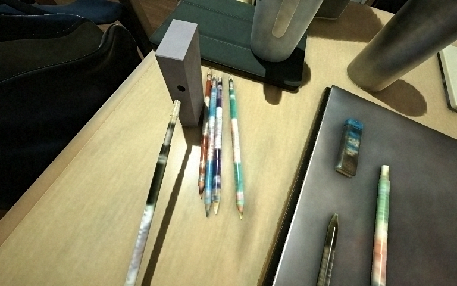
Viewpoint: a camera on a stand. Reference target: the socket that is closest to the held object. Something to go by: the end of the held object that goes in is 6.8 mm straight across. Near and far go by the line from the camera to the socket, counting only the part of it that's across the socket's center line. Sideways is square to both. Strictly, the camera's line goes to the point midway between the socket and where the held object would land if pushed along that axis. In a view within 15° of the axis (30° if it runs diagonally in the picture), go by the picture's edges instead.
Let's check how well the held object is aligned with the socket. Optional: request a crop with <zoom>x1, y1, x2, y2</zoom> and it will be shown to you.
<zoom>110, 50, 210, 150</zoom>
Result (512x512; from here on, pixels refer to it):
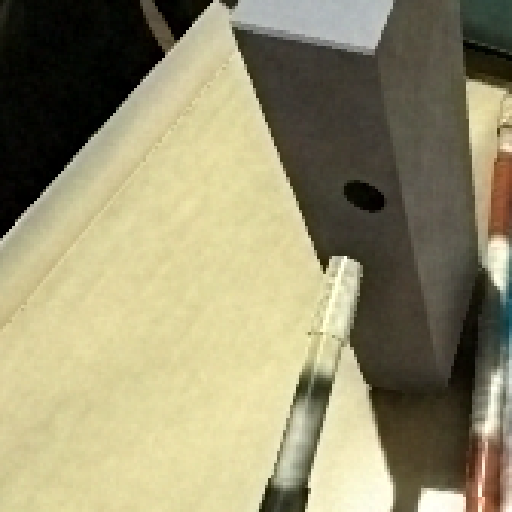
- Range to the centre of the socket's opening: 14.7 cm
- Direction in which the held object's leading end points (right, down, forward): [0.17, -0.97, 0.19]
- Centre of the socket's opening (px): (364, 196)
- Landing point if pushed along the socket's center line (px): (358, 229)

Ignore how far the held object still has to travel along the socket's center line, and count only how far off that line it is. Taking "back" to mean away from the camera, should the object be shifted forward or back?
forward

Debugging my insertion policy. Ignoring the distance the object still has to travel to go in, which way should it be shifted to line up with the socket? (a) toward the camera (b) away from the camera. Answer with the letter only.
a
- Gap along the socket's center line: 7.3 mm

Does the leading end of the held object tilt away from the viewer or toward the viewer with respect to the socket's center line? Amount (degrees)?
Toward, 12.1°

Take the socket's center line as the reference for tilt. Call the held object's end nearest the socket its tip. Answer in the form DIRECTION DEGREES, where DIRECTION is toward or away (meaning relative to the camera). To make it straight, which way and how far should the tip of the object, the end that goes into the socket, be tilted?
away 12.1

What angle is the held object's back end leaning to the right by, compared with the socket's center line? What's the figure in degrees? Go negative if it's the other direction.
4.8

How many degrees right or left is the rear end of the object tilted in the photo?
4.8° right.
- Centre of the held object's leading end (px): (347, 261)
